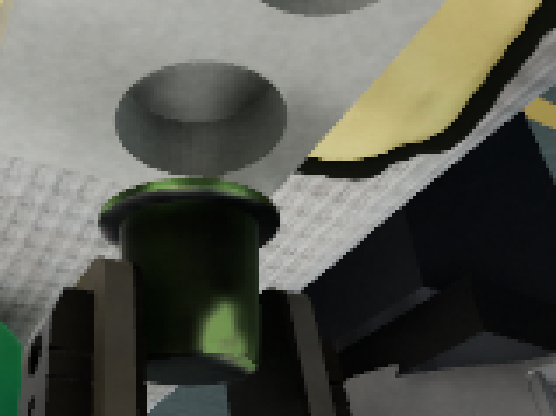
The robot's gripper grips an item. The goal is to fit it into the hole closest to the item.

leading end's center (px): (189, 219)
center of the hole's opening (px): (201, 124)
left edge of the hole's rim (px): (115, 127)
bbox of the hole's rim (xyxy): [115, 60, 287, 176]
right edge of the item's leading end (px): (279, 218)
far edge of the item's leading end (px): (192, 254)
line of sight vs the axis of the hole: 48.2°
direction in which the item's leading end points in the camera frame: [-0.02, -0.86, 0.51]
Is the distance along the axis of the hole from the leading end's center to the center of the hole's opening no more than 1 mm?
no
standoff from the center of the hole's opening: 24.3 mm
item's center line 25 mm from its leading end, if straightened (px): (193, 343)
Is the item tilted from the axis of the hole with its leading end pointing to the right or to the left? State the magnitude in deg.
right, 1.5°
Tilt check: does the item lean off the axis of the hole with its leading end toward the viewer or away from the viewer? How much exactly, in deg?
toward, 8.9°
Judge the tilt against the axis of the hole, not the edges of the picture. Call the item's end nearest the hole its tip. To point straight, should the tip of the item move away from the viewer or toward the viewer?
away
